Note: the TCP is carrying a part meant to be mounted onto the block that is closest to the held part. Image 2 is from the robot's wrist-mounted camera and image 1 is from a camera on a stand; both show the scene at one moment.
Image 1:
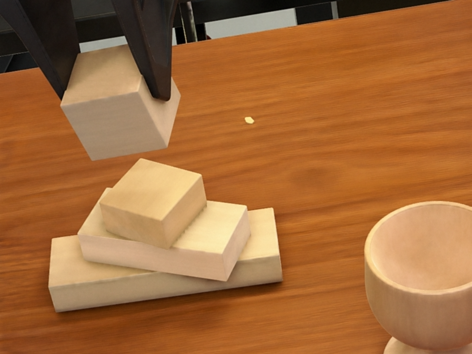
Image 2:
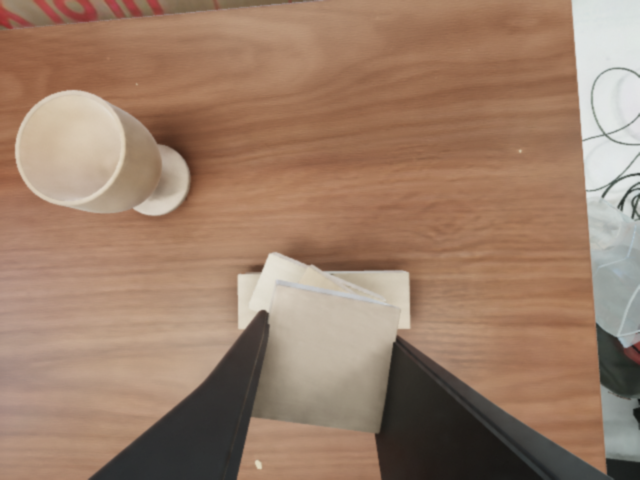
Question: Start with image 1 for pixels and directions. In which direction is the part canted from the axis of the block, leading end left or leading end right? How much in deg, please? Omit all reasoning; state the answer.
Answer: Right, 13°

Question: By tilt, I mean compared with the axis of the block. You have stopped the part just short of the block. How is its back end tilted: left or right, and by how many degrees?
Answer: Left, 13°

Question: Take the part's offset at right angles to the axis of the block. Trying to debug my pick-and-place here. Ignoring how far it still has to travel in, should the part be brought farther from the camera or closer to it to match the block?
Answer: Farther

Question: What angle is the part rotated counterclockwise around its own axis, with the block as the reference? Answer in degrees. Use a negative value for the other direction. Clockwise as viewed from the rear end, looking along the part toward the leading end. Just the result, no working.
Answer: 21
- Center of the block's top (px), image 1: (150, 187)
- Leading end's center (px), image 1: (137, 128)
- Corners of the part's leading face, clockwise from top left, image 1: (107, 108), (181, 95), (168, 149), (91, 162)
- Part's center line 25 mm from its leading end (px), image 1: (109, 77)
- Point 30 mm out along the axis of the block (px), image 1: (136, 124)
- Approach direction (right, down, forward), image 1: [0.13, 0.78, 0.62]
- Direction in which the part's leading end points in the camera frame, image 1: [0.34, 0.69, 0.63]
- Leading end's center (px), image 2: (312, 332)
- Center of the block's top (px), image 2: (318, 313)
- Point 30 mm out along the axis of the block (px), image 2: (312, 335)
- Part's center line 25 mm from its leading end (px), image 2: (326, 356)
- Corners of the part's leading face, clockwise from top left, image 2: (275, 278), (365, 296), (348, 385), (255, 371)
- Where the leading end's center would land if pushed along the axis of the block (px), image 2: (318, 312)
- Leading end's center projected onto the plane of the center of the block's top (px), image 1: (150, 188)
